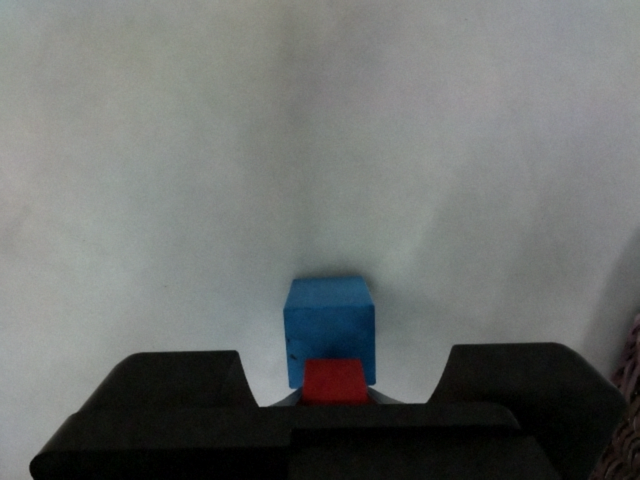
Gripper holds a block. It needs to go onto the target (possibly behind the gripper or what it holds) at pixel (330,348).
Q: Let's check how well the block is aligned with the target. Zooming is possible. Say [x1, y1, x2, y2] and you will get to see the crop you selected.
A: [190, 270, 400, 480]
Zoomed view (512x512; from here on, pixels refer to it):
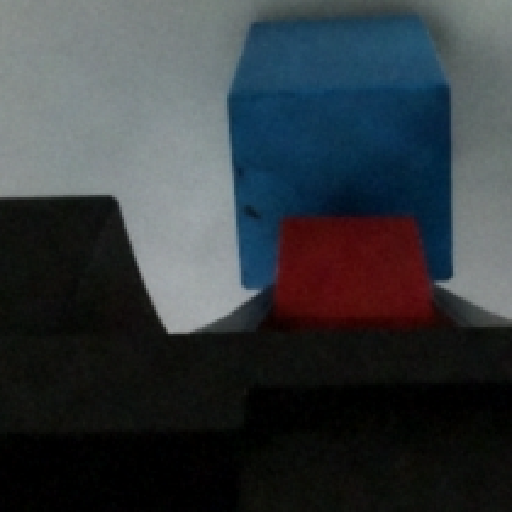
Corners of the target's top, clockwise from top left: [224, 94], [451, 83], [455, 284], [240, 292]
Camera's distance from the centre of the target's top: 17.2 cm
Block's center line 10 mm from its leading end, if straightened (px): [350, 308]
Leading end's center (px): [348, 275]
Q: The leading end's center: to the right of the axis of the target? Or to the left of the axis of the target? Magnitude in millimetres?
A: Right, 1 mm
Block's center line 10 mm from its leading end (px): [350, 310]
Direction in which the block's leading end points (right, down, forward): [0.01, -0.23, 0.97]
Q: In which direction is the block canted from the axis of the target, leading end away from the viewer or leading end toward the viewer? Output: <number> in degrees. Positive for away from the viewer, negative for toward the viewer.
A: -2
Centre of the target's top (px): [342, 191]
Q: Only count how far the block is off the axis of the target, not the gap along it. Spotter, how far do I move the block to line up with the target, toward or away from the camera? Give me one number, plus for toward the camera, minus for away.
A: +14 mm
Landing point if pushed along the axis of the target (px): [347, 247]
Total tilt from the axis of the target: 2°
